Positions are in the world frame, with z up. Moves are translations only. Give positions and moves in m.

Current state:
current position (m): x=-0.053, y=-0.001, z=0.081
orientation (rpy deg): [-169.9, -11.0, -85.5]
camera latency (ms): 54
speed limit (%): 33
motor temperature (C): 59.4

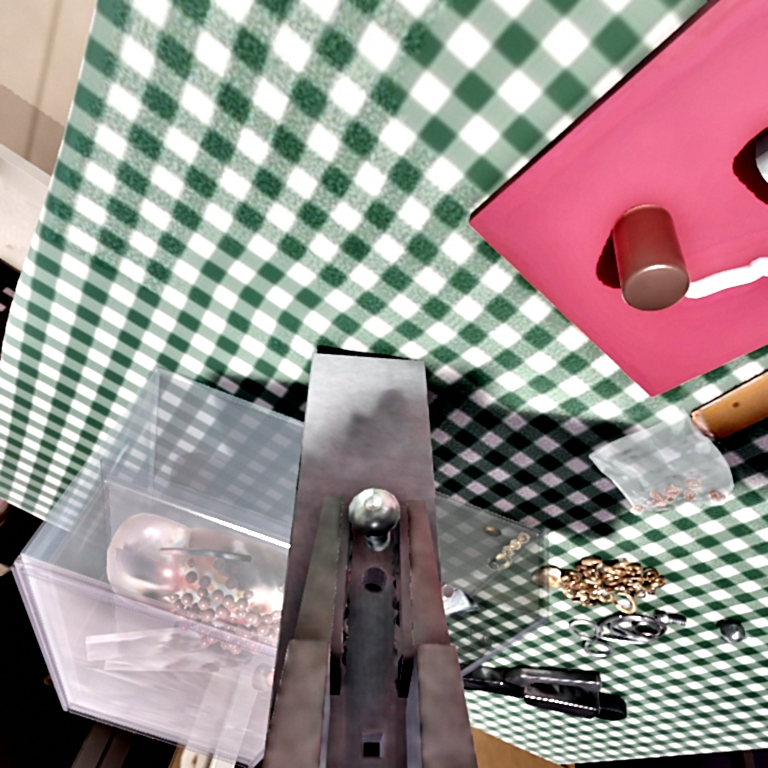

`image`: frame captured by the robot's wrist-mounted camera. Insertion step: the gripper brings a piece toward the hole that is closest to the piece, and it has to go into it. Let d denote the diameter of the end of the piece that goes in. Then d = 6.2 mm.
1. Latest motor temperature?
59.4 C
